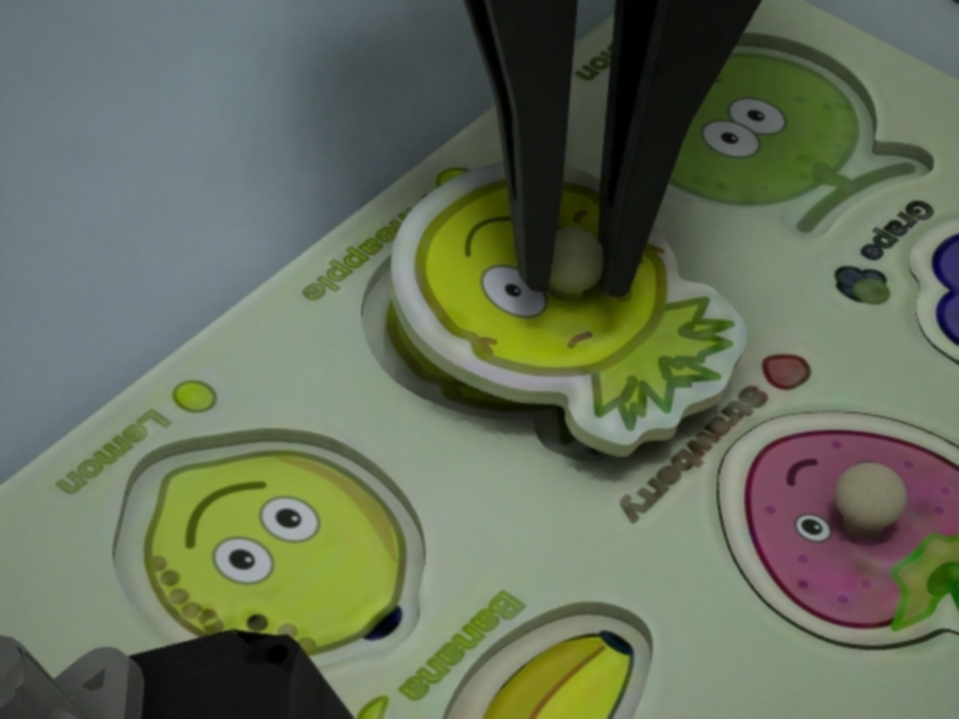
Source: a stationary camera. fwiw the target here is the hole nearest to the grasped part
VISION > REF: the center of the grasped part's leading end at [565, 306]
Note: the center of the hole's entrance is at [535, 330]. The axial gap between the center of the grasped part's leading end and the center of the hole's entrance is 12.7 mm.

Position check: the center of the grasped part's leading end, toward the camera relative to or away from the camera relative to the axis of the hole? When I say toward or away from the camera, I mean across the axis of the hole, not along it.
Toward
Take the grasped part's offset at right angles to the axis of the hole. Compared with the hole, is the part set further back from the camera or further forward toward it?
Further forward
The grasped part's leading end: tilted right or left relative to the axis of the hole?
Left
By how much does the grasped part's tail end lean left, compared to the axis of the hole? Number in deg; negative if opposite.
-6
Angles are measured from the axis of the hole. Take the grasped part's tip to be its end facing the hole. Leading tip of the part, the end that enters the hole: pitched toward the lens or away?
Away
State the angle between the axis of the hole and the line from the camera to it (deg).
43
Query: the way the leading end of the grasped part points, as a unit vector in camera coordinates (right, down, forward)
[-0.13, 0.58, 0.80]
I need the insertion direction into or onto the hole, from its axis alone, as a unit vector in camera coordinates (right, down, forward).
[-0.04, 0.67, 0.74]
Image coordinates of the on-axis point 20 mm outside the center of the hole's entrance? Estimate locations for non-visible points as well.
[542, 253]
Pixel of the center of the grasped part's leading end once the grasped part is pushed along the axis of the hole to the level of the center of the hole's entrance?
[560, 355]
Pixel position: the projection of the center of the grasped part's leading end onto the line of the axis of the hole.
[539, 282]
